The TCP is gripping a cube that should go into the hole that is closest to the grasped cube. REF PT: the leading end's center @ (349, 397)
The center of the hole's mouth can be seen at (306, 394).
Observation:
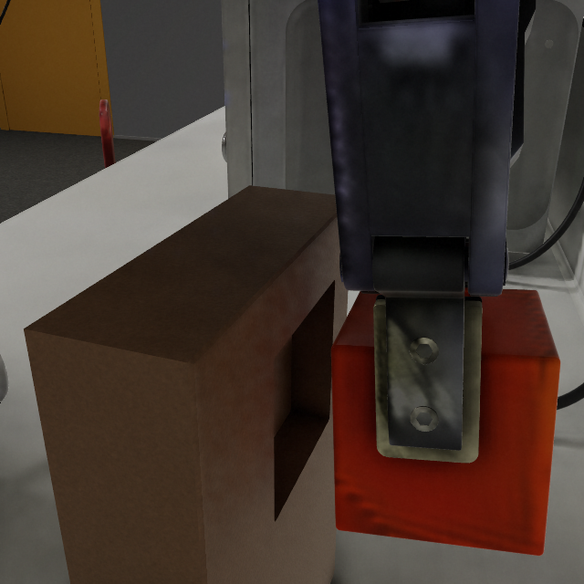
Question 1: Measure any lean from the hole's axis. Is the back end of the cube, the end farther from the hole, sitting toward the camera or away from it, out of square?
Away from it
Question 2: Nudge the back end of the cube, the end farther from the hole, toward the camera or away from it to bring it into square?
Toward the camera
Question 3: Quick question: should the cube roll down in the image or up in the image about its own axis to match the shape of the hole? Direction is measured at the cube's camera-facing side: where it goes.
down
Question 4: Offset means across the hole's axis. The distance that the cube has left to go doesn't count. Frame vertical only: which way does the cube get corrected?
Toward the bottom
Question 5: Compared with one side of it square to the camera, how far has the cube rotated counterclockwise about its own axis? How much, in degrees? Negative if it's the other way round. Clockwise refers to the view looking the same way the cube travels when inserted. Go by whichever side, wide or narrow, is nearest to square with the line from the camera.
27
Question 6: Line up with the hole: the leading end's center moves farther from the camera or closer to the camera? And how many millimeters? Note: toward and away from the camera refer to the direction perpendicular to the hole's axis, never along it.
farther, 13 mm
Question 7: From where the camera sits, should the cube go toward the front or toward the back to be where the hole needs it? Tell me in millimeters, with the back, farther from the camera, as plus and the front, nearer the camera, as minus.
+13 mm
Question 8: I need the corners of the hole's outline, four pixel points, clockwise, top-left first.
(335, 278), (329, 419), (274, 523), (273, 358)
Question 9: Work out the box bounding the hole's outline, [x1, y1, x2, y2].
[273, 278, 335, 523]
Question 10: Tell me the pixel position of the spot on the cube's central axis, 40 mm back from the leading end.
(503, 408)
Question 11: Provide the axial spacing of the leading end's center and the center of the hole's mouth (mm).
15 mm
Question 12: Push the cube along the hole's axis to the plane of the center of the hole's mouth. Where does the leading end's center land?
(296, 386)
